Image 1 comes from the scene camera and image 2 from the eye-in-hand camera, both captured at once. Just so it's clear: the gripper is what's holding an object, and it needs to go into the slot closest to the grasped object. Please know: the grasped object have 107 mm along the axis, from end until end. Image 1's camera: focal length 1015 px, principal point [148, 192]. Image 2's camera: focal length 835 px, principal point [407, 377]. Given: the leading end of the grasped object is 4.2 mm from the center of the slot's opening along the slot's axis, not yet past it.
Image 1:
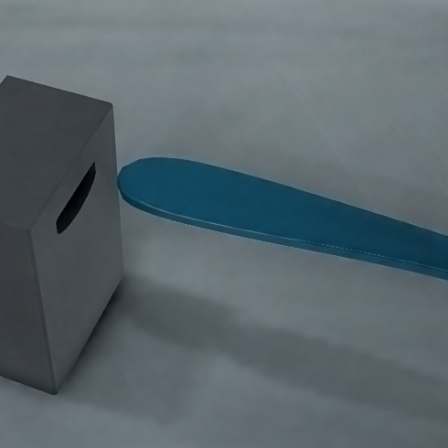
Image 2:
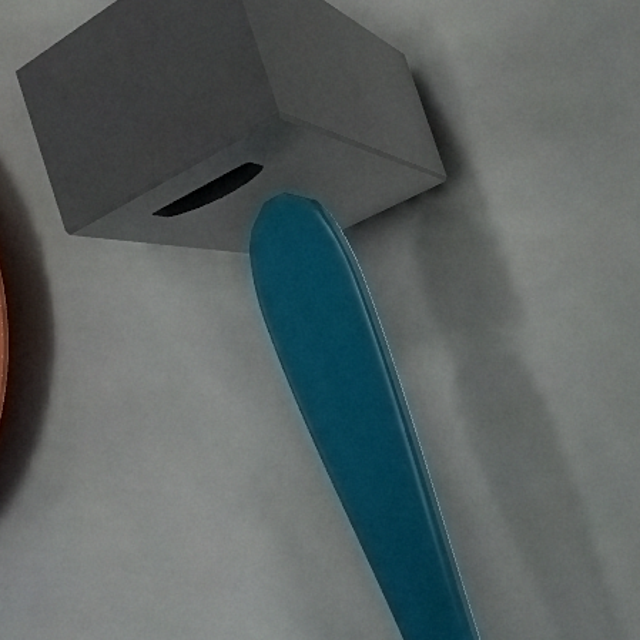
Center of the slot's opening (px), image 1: [77, 201]
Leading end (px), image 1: [120, 176]
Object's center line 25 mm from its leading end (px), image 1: [266, 217]
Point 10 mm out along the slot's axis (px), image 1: [133, 218]
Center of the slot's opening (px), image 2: [212, 192]
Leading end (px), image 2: [277, 199]
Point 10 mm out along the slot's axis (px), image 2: [239, 274]
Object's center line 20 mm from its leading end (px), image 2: [345, 368]
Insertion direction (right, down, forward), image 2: [-0.32, -0.95, 0.06]
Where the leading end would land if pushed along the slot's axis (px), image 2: [266, 163]
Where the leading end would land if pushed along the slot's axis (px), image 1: [97, 169]
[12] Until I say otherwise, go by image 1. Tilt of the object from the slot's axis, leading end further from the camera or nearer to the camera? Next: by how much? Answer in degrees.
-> 4 degrees nearer
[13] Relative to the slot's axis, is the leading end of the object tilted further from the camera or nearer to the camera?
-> Nearer
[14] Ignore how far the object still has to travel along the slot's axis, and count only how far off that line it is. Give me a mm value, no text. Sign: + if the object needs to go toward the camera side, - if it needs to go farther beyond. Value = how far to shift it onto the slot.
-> 5.0
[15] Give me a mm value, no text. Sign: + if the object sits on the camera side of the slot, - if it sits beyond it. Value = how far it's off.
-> -5.0
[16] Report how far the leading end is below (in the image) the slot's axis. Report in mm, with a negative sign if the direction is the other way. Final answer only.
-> -5.9
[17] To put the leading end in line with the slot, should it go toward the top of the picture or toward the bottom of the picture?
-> Down
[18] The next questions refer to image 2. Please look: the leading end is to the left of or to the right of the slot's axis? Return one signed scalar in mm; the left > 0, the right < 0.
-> -6.6
